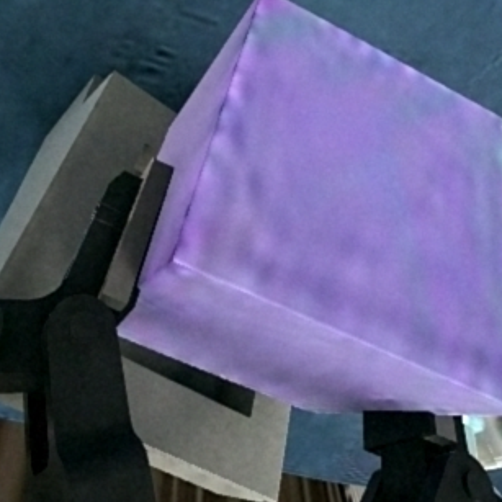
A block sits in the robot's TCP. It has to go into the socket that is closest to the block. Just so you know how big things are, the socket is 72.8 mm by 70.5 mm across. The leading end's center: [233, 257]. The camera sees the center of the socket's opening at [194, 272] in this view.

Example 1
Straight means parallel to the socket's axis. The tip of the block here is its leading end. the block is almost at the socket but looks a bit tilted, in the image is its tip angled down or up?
its tip is angled down.
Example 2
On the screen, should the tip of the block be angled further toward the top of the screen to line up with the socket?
Yes
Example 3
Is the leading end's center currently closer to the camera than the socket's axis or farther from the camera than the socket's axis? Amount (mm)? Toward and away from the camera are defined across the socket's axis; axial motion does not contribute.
Closer, 0.7 mm
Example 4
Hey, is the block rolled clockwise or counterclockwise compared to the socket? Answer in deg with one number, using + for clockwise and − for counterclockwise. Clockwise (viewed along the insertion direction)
-1.4
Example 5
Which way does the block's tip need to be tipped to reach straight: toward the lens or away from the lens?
Toward the lens, by 12.8°.
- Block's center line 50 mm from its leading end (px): [318, 207]
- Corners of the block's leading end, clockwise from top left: [168, 127], [340, 208], [310, 413], [88, 324]
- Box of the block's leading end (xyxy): [88, 127, 340, 413]
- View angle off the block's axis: 28.2 degrees
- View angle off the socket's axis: 36.0 degrees
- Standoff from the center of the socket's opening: 23.7 mm
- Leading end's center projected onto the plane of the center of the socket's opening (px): [192, 272]
